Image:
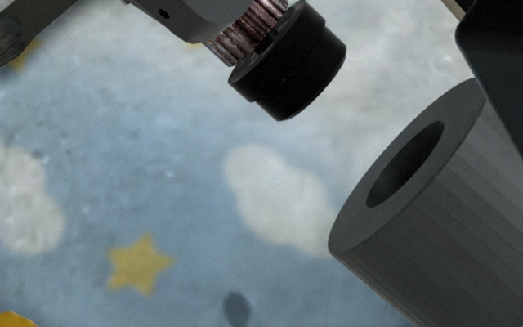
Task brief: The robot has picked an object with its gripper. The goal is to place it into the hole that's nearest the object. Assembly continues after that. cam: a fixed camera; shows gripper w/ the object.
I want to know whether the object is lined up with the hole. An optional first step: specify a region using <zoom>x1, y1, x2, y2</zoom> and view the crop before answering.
<zoom>180, 0, 480, 300</zoom>
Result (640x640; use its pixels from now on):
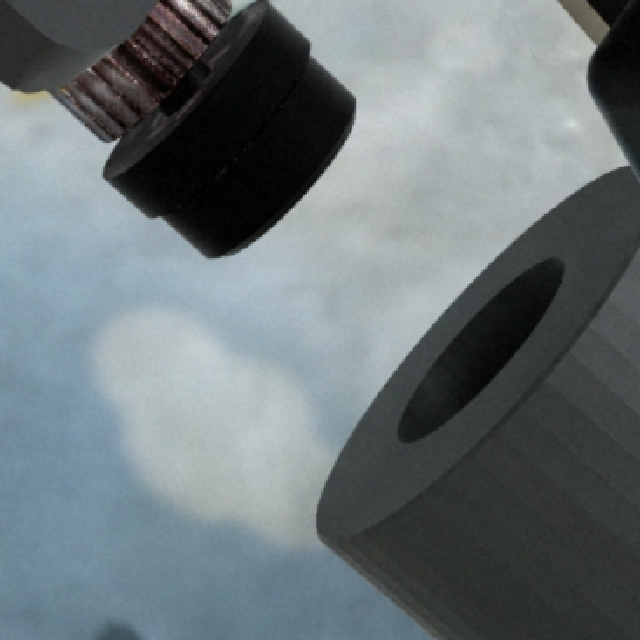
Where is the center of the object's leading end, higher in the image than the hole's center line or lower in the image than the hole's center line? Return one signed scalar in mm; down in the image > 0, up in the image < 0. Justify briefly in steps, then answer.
Leading end at (286, 183), hole at (479, 349)
Gap along the axis ≈ 31.6 mm
Pushed straight in, it lands at (478, 352)
Its miss has a component of 2.5 px down in the image
Scale that way ≈ 8.2 px/mm
Offset = 2.5 / 8.2 = 0.3 mm
Final answer: 0.3
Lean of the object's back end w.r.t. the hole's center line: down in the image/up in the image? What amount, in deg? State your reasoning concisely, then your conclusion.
Leading end at (286, 183)
10 mm back along its center line: (226, 127)
If it were straight, that would be at (224, 128)
The difference has a component of 2.1 px up in the image
At about 8.37 px/mm, that's 2.1 / 8.37 = 0.3 mm
Its back end leans asin(0.3 / 10) = 2° that way, so its leading end points down in the image
Final answer: up, 2°
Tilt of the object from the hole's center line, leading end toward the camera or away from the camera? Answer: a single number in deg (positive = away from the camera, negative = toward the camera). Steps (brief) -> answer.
If it were straight, the object would be seen about 82° from end-on
It's seen about 78° from end-on
Its back end leans 82 - 78 = 4° toward the camera, so its leading end points away from the camera
Final answer: 4
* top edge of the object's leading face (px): (361, 102)
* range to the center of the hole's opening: 33.4 cm
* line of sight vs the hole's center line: 77°
